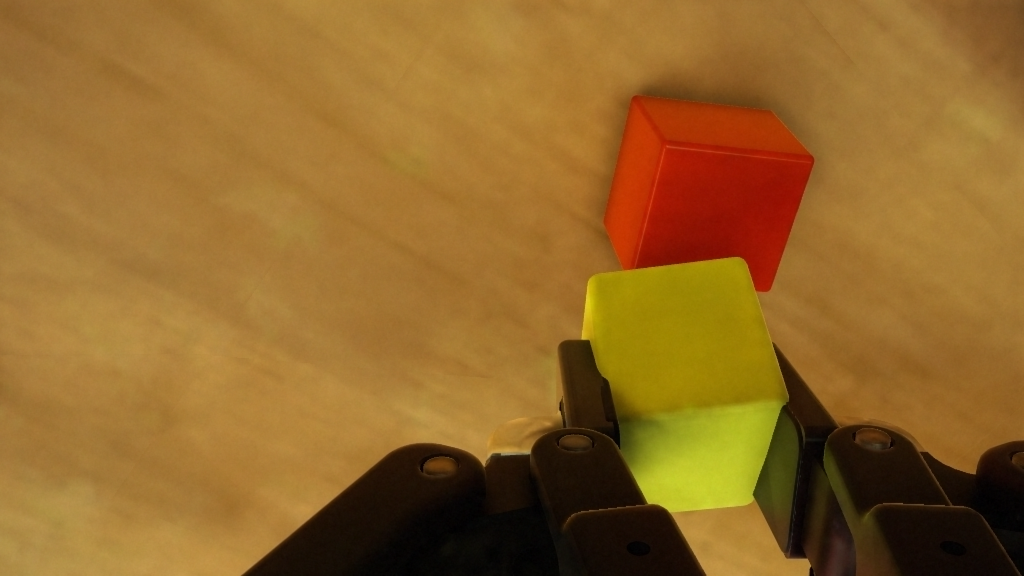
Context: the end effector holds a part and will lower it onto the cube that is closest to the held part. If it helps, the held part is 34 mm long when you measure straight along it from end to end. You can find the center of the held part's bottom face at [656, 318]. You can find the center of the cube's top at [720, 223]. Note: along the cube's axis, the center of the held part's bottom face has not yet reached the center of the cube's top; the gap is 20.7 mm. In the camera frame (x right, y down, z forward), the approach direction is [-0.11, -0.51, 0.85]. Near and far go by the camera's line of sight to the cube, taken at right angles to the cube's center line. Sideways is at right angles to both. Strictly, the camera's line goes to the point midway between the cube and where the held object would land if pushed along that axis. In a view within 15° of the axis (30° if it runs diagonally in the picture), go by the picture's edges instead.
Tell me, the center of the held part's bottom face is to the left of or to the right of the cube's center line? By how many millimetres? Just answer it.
19.9 mm left

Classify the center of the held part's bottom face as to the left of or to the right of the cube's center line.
left

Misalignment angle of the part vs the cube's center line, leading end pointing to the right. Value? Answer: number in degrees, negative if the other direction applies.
10

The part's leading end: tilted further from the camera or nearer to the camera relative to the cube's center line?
nearer

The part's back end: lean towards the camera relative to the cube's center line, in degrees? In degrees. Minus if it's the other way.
-8
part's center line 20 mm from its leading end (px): [672, 399]
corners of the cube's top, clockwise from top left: [662, 142], [818, 157], [772, 295], [627, 284]
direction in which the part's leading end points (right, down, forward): [-0.02, -0.69, 0.73]
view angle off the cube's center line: 33°
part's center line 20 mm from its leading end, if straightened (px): [685, 380]
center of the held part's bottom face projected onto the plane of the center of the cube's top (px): [632, 264]
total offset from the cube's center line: 20.0 mm
